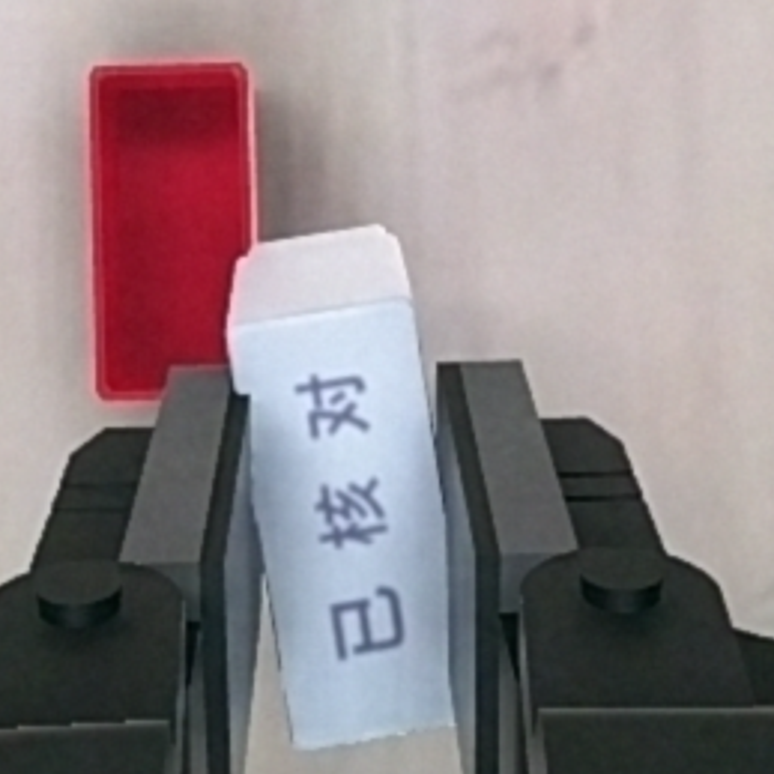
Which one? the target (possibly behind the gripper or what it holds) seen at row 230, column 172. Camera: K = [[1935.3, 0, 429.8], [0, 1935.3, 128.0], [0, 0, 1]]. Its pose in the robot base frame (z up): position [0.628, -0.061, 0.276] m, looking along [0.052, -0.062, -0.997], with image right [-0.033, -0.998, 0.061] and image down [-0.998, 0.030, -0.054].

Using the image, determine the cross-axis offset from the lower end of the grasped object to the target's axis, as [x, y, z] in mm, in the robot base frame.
[17.9, 18.1, 0.0]

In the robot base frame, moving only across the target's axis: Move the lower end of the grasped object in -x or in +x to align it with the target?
+x

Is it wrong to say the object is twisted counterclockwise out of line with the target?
No

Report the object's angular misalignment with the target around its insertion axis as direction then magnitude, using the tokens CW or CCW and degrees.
CCW 7.2

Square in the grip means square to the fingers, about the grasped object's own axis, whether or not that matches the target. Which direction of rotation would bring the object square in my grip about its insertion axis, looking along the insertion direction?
Clockwise

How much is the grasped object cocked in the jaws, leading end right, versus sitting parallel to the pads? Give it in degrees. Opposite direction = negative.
-0.8

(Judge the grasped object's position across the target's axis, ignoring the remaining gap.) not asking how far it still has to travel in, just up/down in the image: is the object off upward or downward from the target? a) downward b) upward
a

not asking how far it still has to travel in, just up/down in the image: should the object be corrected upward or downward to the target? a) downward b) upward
b

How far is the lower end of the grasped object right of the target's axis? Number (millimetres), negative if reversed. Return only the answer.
19

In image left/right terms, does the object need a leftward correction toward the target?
Yes

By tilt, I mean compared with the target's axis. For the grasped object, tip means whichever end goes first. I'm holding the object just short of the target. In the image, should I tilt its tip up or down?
Down

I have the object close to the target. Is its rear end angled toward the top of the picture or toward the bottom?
Bottom

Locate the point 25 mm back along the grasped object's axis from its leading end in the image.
(344, 434)

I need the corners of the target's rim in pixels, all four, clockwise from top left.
(96, 74), (238, 70), (247, 388), (104, 393)

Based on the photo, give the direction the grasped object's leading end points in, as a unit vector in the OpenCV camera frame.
[-0.06, -0.03, 1.00]

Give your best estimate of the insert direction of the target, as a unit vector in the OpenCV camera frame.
[-0.06, 0.05, 1.00]

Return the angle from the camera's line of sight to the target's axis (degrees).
4.1°

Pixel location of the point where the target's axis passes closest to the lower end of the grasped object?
(169, 230)

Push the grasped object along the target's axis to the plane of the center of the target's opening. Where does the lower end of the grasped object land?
(340, 387)
